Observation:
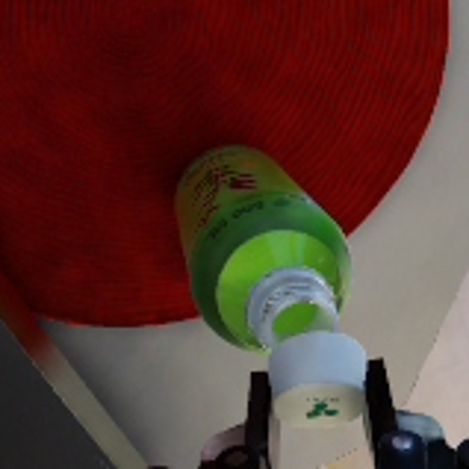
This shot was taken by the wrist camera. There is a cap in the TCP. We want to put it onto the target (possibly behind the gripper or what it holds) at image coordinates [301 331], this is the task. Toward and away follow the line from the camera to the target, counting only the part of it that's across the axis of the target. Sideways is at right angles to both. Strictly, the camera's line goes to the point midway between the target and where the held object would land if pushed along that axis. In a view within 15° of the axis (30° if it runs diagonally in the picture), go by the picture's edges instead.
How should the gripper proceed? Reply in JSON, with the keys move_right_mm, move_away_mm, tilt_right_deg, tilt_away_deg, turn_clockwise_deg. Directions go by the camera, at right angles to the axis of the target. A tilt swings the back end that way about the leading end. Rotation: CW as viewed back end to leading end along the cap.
{"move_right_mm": -0.3, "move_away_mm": -0.6, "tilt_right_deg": 19, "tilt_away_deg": -27, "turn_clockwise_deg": 0}
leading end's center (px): [316, 357]
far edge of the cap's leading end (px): [336, 379]
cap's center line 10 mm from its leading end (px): [318, 385]
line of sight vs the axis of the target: 26.2°
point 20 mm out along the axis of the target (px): [315, 357]
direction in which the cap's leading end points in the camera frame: [-0.04, -0.88, 0.47]
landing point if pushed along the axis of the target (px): [303, 332]
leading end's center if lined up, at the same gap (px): [314, 356]
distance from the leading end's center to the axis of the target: 0.6 mm
